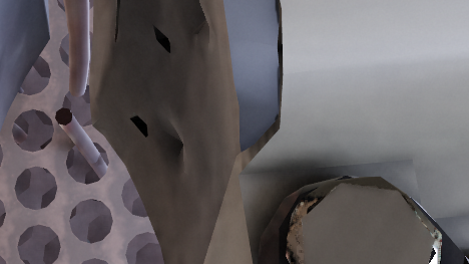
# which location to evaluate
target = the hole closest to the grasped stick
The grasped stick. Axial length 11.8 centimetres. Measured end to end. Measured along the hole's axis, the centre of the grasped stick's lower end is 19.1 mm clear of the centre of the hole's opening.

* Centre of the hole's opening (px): (83, 105)
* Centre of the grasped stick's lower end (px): (77, 89)
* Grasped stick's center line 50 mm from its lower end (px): (68, 16)
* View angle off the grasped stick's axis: 11 degrees
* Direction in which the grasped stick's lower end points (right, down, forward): [0.07, 0.27, 0.96]
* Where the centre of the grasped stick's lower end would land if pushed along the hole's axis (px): (86, 106)
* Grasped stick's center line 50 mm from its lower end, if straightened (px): (43, 23)
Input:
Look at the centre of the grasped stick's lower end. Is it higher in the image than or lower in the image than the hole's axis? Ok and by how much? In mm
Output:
0 mm
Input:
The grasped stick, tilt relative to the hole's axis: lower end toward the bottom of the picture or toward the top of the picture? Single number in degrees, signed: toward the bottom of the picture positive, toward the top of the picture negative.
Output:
1
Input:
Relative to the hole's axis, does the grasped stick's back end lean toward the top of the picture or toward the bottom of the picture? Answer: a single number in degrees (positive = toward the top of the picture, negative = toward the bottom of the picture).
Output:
1
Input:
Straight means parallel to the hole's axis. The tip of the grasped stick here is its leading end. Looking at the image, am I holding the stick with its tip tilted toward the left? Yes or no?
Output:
Yes
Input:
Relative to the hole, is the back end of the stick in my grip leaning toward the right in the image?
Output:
Yes
